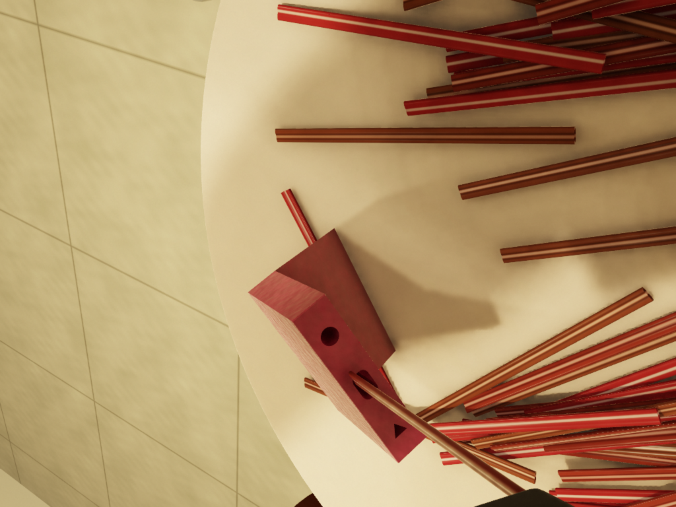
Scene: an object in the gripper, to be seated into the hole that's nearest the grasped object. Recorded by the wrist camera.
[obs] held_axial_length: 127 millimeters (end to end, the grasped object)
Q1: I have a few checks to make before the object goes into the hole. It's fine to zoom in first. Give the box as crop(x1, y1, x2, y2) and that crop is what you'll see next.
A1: crop(300, 310, 410, 420)
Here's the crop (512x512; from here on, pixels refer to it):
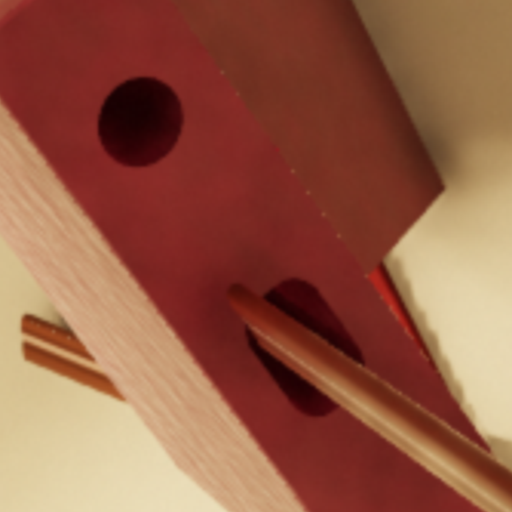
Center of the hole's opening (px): x=305, y=348
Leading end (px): x=255, y=318
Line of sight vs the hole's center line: 30°
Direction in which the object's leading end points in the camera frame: [-0.29, -0.04, 0.96]
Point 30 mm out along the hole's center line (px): x=503, y=488
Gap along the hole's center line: 1.0 mm
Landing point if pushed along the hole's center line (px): x=249, y=313
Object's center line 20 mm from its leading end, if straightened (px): x=378, y=406
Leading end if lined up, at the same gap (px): x=311, y=352
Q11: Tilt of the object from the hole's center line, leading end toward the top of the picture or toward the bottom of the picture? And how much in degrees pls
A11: Down, 4°
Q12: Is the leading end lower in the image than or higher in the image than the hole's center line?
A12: Higher
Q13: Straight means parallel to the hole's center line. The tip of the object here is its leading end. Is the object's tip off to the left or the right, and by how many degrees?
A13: The right, 5°
